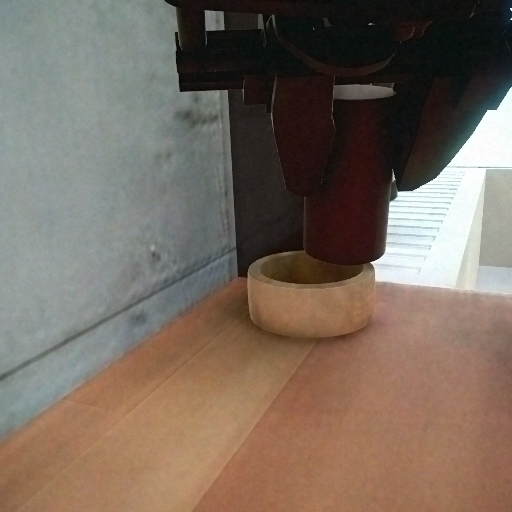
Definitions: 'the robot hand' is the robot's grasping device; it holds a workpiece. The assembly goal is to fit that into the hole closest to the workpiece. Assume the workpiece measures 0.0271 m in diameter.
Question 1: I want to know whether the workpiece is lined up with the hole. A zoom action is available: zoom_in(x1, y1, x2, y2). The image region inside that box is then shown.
zoom_in(190, 60, 480, 350)
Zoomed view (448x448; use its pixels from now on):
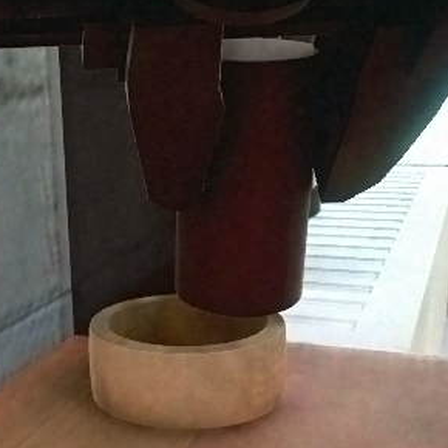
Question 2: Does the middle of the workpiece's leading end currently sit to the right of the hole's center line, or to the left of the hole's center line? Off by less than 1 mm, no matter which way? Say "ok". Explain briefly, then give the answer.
Lower end at (237, 290), hole at (186, 319)
Gap along the axis ≈ 3.5 mm
Pushed straight in, it lands at (237, 305)
Its miss has a component of 51.6 px to the right
Scale that way ≈ 4.73 px/mm
Offset = 51.6 / 4.73 = 10.9 mm
Final answer: right
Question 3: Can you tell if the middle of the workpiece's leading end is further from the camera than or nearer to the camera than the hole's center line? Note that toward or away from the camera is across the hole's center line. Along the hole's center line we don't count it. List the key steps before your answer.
Lower end at (237, 290), hole at (186, 319)
Gap along the axis ≈ 3.5 mm
Pushed straight in, it lands at (237, 305)
Its miss has a component of 13.7 px further from the camera
Scale that way ≈ 1.38 px/mm
Offset = 13.7 / 1.38 = 9.9 mm
Final answer: further
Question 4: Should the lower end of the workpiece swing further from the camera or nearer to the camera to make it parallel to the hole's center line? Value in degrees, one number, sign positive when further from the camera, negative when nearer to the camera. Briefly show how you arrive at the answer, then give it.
If it were straight, the workpiece would be seen about 74° from end-on
It's seen about 65° from end-on
Its tail end leans 74 - 65 = 9° nearer to the camera, so its lower end points further from the camera
Final answer: -9
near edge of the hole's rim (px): (183, 345)
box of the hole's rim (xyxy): [107, 297, 265, 345]
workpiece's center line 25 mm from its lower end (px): (243, 179)
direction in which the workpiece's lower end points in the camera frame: [0.03, 0.90, 0.43]
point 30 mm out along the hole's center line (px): (184, 175)
